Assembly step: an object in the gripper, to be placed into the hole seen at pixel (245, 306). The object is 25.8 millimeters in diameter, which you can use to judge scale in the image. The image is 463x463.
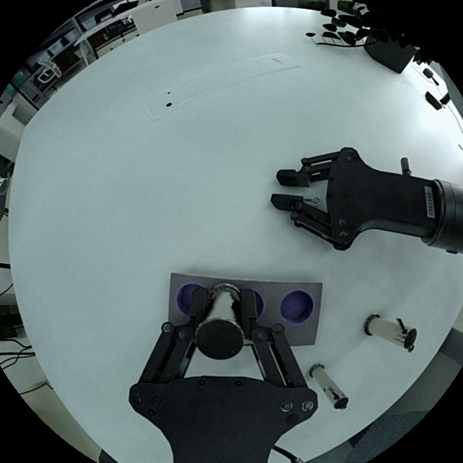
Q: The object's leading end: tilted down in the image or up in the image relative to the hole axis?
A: Up
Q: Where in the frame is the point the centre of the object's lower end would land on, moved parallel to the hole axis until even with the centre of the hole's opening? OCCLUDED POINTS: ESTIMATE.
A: (226, 299)
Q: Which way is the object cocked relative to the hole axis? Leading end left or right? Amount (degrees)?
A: Left, 3°
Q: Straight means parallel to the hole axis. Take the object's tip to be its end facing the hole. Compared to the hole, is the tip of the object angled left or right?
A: Left.
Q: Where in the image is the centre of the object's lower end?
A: (225, 300)
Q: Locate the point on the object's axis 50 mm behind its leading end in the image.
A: (221, 326)
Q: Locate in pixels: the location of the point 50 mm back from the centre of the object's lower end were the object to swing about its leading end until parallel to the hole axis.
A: (216, 319)
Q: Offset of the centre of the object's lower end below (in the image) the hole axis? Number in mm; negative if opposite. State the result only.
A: -5.5
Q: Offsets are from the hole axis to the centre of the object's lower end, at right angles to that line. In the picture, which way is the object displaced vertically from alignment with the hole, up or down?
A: Up
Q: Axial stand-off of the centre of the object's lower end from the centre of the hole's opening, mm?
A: Can't tell exactly when looking along the axis: roughly 1 to 16 mm. A side view would help.
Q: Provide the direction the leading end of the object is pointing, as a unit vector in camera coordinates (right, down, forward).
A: [0.01, 0.12, 0.99]
